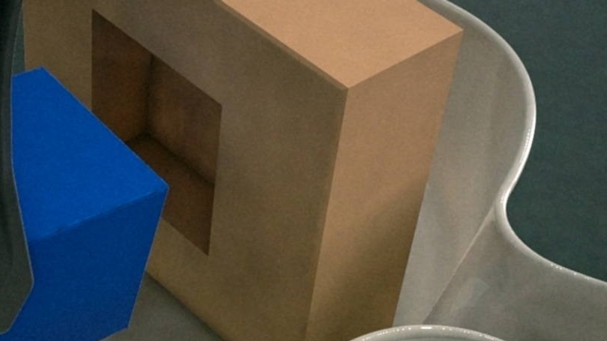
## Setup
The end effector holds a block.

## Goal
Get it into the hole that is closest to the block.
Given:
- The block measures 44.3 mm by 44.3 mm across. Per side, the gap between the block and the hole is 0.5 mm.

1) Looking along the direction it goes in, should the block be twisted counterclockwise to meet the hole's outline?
Yes.

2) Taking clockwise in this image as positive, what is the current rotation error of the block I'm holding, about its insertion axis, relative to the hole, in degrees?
+6°

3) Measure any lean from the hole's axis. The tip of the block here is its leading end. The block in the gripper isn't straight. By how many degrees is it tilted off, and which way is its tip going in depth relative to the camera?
6°, tip away from the camera

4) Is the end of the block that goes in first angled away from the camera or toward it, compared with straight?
away

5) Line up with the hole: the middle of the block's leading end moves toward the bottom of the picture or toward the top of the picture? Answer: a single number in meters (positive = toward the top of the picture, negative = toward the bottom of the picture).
0.0069

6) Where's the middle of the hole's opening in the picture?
(151, 134)

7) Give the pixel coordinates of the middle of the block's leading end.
(86, 199)

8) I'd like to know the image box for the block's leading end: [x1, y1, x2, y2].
[14, 65, 170, 328]

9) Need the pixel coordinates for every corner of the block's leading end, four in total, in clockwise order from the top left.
(42, 65), (170, 186), (128, 328), (14, 210)

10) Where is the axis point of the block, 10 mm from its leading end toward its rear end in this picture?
(50, 213)

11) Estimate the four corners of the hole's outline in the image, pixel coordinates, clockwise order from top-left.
(91, 7), (222, 105), (208, 256), (91, 158)

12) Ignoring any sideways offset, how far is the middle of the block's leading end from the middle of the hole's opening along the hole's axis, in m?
0.0222 m

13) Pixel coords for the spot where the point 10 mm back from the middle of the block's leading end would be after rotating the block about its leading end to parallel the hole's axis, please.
(49, 217)

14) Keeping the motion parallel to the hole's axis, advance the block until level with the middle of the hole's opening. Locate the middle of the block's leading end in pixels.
(162, 161)

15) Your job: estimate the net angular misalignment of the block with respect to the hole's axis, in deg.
8°
